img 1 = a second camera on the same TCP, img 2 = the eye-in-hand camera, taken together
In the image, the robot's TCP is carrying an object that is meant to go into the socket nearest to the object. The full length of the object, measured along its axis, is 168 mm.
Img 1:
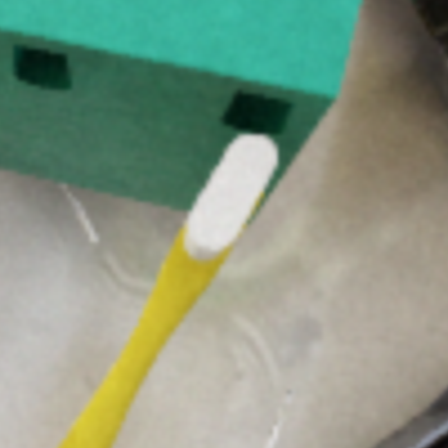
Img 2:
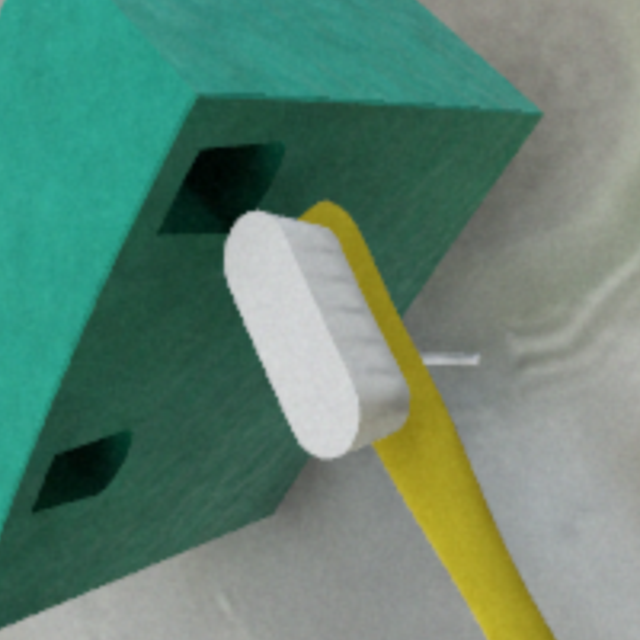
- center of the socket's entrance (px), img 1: x=257, y=115
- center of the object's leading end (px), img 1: x=256, y=151
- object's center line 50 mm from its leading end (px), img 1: x=150, y=333
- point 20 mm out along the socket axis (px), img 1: x=236, y=197
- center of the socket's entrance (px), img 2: x=225, y=190
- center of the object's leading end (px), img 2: x=278, y=215
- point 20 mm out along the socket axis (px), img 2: x=326, y=301
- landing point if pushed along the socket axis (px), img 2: x=242, y=175
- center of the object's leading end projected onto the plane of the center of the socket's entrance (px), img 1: x=264, y=120
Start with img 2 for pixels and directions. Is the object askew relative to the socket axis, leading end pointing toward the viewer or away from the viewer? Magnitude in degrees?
toward, 2°
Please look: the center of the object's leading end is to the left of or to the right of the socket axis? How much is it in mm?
right, 2.6 mm
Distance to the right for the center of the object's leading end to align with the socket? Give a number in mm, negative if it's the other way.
-2.6
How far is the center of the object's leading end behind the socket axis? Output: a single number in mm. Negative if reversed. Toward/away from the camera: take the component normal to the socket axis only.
+0.2
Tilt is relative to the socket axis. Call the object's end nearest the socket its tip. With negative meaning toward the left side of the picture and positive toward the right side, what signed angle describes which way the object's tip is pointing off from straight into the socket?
+16°
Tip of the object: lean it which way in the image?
Left
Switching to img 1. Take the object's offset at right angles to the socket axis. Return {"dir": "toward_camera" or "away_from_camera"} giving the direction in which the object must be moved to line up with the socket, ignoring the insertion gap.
{"dir": "toward_camera"}
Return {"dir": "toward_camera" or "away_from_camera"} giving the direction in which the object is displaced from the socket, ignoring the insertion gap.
{"dir": "away_from_camera"}
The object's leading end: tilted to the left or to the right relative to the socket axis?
right
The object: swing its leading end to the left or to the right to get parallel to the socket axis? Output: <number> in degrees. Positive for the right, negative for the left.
-14
